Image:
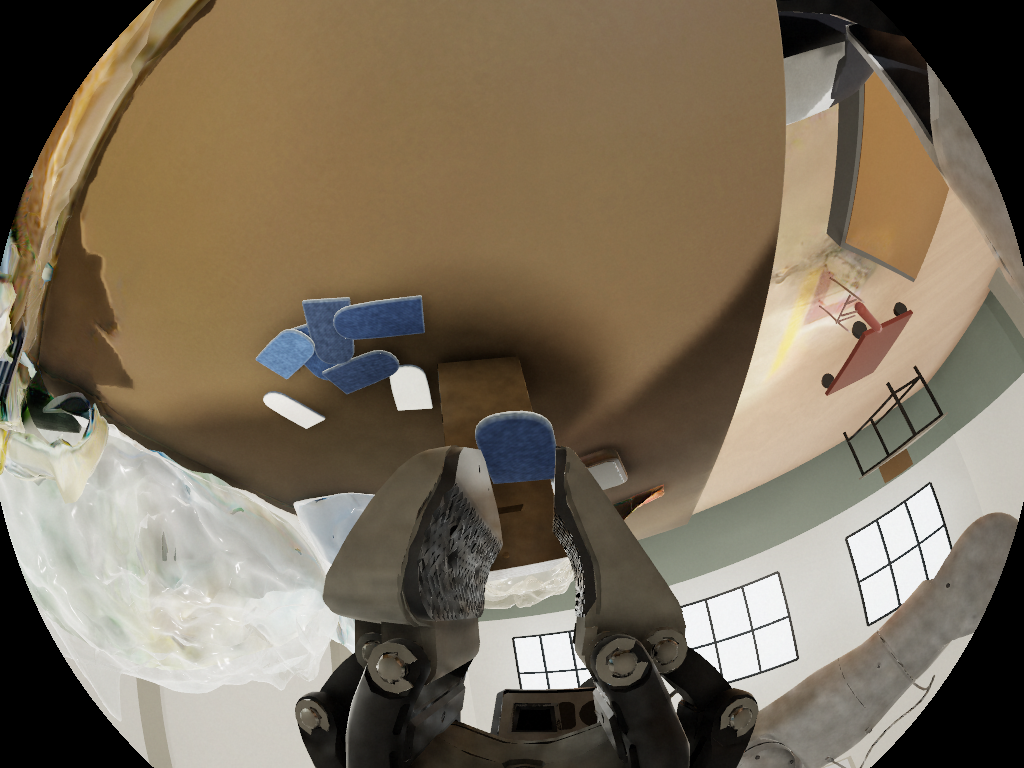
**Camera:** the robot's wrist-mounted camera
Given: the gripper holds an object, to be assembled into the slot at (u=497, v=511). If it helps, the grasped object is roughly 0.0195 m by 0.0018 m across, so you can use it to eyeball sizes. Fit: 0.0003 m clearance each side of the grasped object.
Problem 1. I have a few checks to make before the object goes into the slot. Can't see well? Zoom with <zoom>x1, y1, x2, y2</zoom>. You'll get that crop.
<zoom>460, 390, 620, 550</zoom>
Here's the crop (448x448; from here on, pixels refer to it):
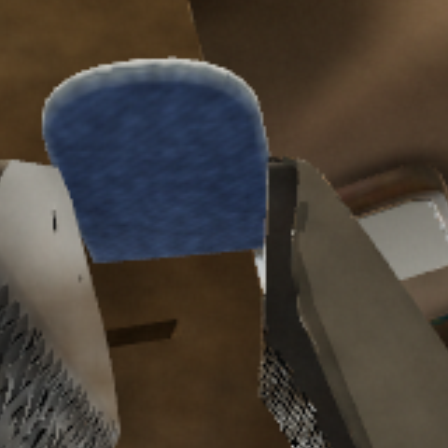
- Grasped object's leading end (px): (184, 249)
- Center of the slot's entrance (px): (105, 339)
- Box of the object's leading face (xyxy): [93, 232, 277, 264]
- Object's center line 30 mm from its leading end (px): (148, 113)
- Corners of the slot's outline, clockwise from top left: (27, 340), (178, 318), (182, 336), (29, 358)
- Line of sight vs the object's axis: 22 degrees
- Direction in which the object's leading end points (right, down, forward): [0.13, 0.59, 0.80]
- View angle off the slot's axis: 17 degrees
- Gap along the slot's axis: 30 mm
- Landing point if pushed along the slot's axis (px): (155, 329)
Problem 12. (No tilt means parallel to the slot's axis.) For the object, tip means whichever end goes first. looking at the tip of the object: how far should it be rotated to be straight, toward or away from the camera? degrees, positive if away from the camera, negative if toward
-3°
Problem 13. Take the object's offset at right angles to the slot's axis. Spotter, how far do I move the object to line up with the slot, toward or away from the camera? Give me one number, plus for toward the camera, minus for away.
+3 mm
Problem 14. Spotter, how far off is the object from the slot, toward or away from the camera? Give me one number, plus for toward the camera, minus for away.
-3 mm
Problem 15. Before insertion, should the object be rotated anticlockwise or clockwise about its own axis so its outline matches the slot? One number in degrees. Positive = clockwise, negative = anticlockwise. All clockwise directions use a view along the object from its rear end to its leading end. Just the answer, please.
-9
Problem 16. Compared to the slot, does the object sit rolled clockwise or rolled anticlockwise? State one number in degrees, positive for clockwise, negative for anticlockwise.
9
